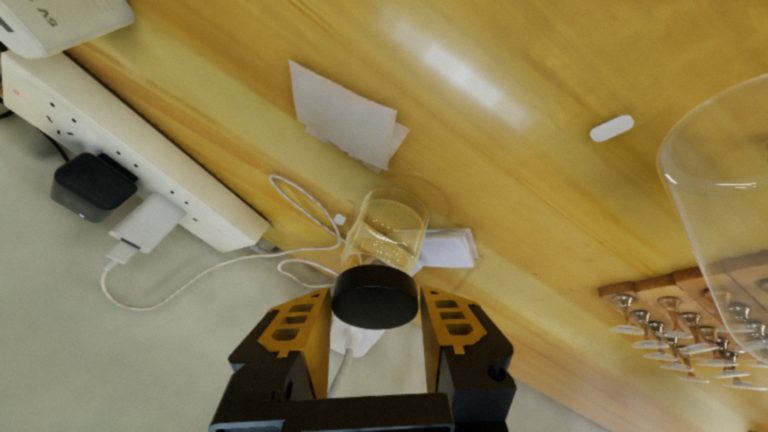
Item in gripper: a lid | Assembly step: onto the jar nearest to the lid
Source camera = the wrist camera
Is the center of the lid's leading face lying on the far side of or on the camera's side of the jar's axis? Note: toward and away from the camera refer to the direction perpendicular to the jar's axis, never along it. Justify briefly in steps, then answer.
Leading end at [375, 288], jar at [373, 272]
Gap along the axis ≈ 11.6 mm
Pushed straight on, it lands at [381, 271]
Its miss has a component of 3.5 px towards the camera
Scale that way ≈ 0.73 px/mm
Offset = 3.5 / 0.73 = 4.8 mm
Answer: Camera's side

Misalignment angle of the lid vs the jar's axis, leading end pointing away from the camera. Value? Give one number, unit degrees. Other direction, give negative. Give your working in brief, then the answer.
Leading end at [375, 288]
10 mm back along its center line: [375, 304]
If it were straight, that would be at [370, 304]
The difference has a component of 1.0 px towards the camera
At about 0.65 px/mm, that's 1.0 / 0.65 = 1.5 mm
Its back end leans asin(1.5 / 10) = 9° that way, so its leading end points away from the camera
Answer: 9

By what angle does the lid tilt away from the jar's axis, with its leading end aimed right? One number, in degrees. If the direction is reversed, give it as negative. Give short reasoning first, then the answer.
Leading end at [375, 288]
10 mm back along its center line: [375, 304]
If it were straight, that would be at [370, 304]
The difference has a component of 4.5 px right
At about 1.77 px/mm, that's 4.5 / 1.77 = 2.5 mm
Its back end leans asin(2.5 / 10) = 14° that way, so its leading end points left
Answer: -14
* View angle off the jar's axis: 64°
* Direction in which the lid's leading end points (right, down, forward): [0.02, -0.70, 0.72]
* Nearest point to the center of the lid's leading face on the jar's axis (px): [367, 289]
